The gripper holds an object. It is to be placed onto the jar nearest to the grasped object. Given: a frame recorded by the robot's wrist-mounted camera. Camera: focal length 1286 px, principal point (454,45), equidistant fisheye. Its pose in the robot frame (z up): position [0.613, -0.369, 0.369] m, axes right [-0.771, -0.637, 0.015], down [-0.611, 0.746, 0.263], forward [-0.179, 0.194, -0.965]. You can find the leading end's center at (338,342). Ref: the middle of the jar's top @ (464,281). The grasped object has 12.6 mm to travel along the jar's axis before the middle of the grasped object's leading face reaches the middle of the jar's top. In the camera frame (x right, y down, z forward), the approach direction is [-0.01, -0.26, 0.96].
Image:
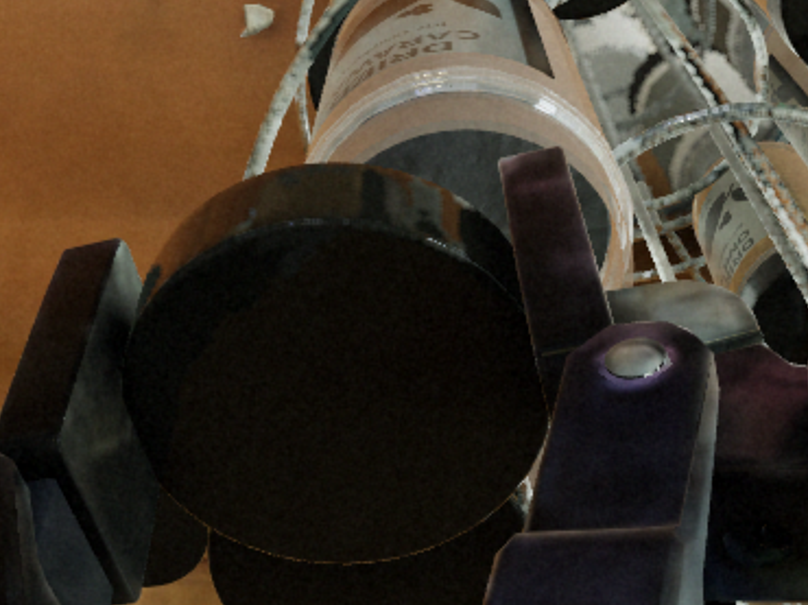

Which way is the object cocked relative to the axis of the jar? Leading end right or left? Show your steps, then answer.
Leading end at (338,342)
10 mm back along its center line: (336,396)
If it were straight, that would be at (332,388)
The difference has a component of 4.7 px right
At about 9.81 px/mm, that's 4.7 / 9.81 = 0.5 mm
Its tail end leans asin(0.5 / 10) = 3° that way, so its leading end points left
So: Left
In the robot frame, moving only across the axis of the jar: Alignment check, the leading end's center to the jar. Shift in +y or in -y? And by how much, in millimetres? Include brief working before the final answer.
Move right ≈ 13.9 mm, along [-0.81, -0.59, 0.00]
Move away from the camera ≈ -2.1 mm, along [-0.59, 0.81, 0.00]
y: 13.9 × -0.59 + -2.1 × 0.81 = -9.9 mm
So: -y, 9.9 mm
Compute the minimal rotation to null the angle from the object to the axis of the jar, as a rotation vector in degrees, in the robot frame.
[3, 5, 0]
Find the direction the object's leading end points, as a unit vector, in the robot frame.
[0.10, -0.05, -0.99]
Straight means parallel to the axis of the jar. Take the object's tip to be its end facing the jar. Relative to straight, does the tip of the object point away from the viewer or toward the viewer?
toward
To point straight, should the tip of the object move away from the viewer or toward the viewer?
away
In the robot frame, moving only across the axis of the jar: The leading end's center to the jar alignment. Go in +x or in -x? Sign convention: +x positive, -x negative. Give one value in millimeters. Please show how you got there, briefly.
Move right ≈ 13.9 mm, along [-0.81, -0.59, 0.00]
Move away from the camera ≈ -2.1 mm, along [-0.59, 0.81, 0.00]
x: 13.9 × -0.81 + -2.1 × -0.59 = -10.0 mm
So: -10.0
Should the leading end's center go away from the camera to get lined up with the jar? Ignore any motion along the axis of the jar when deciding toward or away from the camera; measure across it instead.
No
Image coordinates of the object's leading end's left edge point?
(138,333)
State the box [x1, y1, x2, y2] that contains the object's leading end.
[138, 161, 541, 494]
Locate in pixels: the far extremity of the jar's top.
(455,426)
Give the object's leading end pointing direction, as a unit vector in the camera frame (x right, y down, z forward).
[-0.06, -0.36, 0.93]
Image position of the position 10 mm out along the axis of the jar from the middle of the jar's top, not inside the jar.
(466,320)
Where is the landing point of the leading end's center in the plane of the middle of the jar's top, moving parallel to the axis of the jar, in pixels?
(346,291)
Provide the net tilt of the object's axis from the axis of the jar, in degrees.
6°
